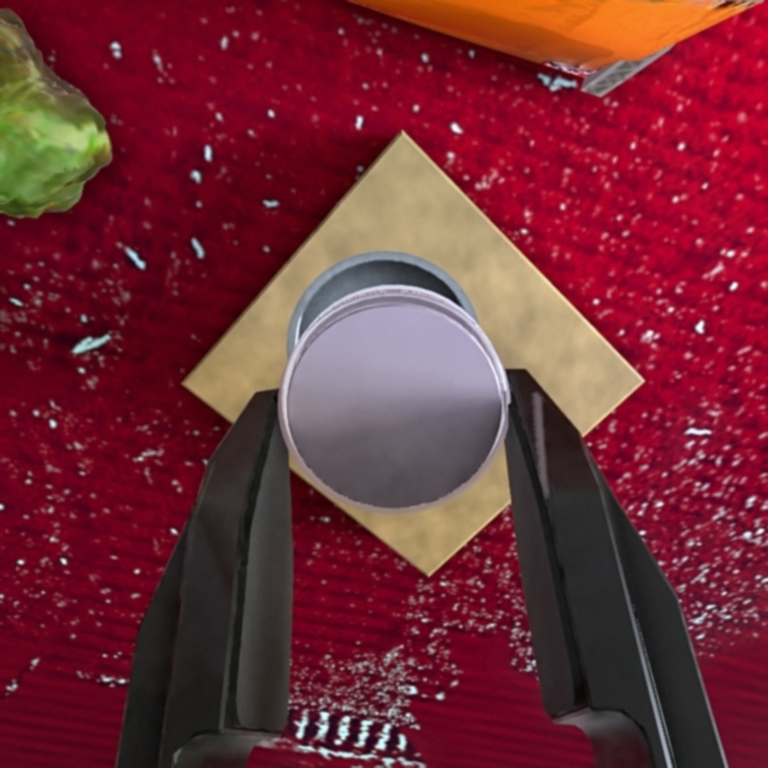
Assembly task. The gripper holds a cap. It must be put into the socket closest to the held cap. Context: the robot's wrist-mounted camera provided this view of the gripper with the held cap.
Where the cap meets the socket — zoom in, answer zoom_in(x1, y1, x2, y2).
zoom_in(230, 140, 600, 510)
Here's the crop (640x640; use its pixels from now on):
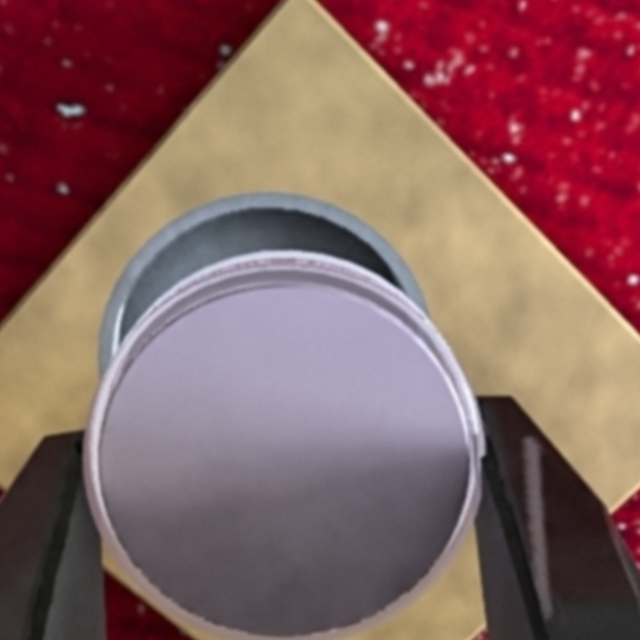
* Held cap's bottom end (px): (283, 429)
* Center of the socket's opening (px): (267, 363)
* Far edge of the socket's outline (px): (290, 503)
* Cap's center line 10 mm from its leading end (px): (283, 459)
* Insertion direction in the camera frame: [-0.04, -0.32, 0.95]
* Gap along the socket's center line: 28 mm
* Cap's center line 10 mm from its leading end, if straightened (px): (289, 463)
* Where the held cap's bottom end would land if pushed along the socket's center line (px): (271, 360)
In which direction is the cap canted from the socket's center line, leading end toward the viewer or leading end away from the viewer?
Away
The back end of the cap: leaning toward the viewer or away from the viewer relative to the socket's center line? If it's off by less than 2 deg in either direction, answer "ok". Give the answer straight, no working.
Toward
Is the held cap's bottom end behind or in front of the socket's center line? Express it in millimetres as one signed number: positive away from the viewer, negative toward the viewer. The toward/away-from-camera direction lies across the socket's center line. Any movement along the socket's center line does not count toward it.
0
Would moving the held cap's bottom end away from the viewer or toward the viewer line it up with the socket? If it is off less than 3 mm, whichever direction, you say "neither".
neither
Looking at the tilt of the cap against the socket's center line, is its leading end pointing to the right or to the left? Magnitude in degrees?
Right, 3 deg
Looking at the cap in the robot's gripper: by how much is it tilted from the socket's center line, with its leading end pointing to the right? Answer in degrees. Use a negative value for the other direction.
3
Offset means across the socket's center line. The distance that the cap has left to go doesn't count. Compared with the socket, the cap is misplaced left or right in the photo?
Right
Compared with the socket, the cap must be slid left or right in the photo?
Left
